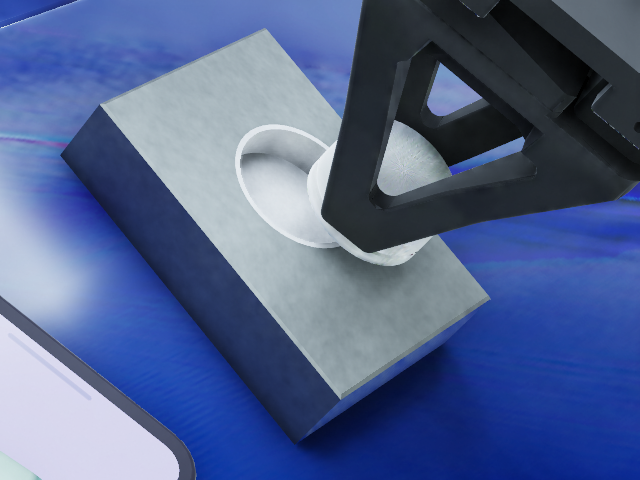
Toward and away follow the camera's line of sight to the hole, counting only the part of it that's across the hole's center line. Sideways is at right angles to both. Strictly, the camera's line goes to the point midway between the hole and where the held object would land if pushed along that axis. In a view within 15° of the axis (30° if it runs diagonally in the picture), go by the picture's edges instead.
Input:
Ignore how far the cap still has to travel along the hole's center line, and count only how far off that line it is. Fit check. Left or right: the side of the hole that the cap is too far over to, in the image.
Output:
Right

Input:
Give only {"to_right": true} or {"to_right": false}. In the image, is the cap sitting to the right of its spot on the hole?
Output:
{"to_right": true}

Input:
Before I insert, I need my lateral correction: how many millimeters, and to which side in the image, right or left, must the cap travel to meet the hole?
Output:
14.4 mm, left
